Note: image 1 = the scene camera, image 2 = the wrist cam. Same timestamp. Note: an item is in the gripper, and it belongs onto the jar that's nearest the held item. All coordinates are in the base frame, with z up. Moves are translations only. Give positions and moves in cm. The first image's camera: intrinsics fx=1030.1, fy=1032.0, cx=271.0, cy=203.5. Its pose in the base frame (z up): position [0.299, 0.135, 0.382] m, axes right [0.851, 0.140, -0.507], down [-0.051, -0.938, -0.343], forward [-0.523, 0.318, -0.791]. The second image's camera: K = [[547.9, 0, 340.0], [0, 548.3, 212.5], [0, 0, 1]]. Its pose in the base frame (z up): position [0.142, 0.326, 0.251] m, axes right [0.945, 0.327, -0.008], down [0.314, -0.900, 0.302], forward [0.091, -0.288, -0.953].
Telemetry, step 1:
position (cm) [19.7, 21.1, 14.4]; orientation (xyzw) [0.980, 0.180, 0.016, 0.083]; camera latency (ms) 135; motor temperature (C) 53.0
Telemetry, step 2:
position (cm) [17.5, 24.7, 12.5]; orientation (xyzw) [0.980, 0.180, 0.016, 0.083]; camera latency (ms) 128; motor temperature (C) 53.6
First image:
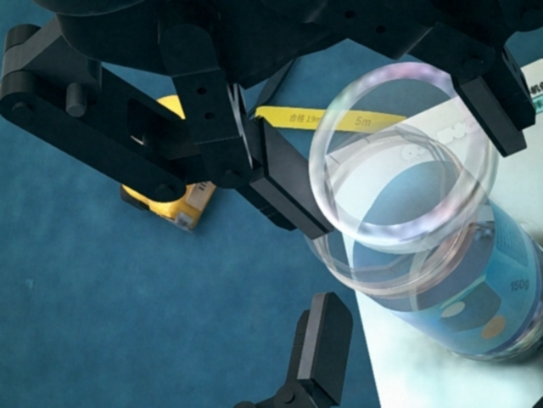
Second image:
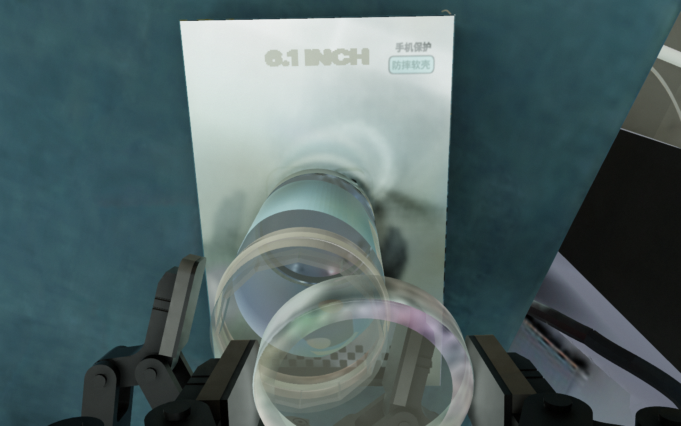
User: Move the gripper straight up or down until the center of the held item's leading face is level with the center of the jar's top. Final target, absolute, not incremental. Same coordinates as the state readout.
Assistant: [17.5, 24.7, 11.2]
